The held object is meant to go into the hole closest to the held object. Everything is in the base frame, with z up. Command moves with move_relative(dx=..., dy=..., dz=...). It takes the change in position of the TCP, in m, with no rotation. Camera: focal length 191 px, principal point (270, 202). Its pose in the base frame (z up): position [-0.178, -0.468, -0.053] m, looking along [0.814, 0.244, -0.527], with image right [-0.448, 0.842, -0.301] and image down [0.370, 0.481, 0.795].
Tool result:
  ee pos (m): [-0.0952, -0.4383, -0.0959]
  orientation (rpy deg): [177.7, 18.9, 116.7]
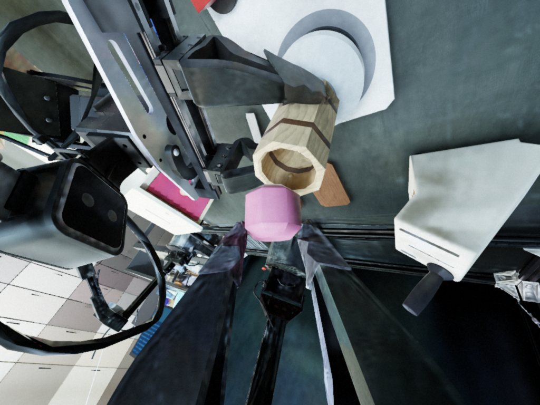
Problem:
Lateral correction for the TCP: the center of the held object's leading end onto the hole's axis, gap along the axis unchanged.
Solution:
move_relative(dx=0.0013, dy=0.0049, dz=0.0000)
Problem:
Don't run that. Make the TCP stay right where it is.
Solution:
move_relative(dx=0.0000, dy=0.0000, dz=0.0000)
